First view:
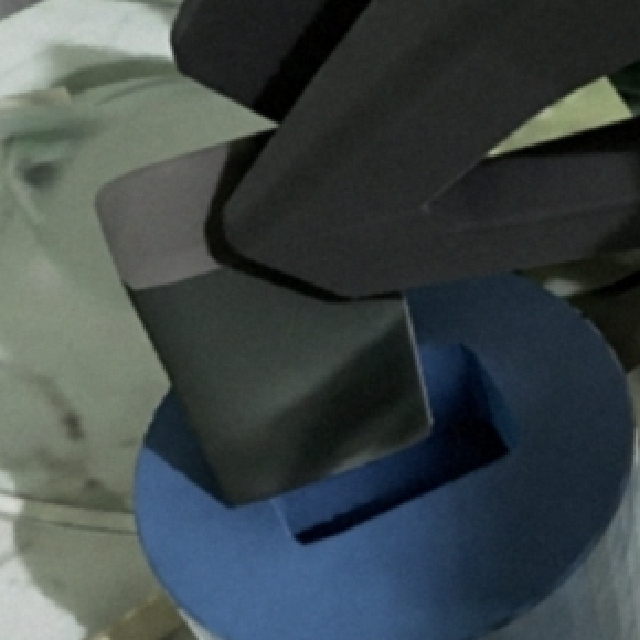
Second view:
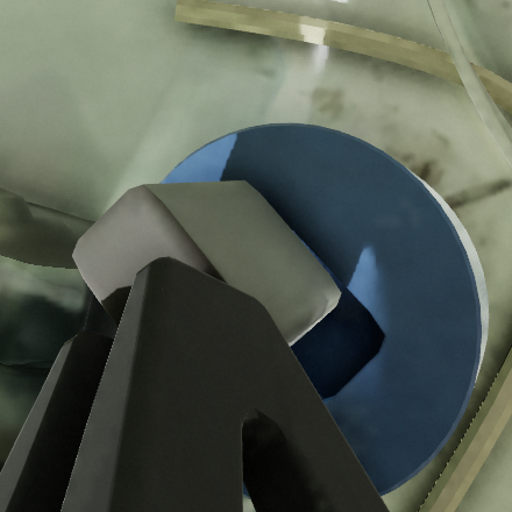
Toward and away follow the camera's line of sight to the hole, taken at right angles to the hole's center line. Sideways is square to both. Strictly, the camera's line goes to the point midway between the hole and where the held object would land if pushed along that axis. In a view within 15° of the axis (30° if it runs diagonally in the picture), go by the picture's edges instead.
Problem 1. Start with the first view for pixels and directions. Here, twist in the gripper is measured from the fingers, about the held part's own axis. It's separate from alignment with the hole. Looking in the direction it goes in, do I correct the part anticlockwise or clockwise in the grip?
clockwise

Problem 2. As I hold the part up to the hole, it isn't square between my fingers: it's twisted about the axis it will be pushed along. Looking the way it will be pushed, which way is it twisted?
Counterclockwise

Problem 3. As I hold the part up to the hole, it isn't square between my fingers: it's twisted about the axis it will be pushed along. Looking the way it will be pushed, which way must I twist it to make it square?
Clockwise

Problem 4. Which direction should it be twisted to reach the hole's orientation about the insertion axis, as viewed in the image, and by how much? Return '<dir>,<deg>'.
counterclockwise,3

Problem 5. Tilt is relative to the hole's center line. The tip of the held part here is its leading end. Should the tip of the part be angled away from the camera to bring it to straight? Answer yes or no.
no

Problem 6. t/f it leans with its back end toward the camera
true

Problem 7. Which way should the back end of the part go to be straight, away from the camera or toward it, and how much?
Away from the camera, 4 degrees.

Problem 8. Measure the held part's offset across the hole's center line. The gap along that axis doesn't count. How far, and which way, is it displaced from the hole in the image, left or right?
6 mm left

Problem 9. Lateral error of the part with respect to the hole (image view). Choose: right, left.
Left

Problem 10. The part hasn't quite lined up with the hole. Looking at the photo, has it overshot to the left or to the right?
It has overshot to the left.

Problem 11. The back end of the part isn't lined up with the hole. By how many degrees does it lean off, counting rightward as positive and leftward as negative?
+3°

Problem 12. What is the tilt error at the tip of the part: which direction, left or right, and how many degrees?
Left, 3°

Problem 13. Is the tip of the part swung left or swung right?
It's swung left.
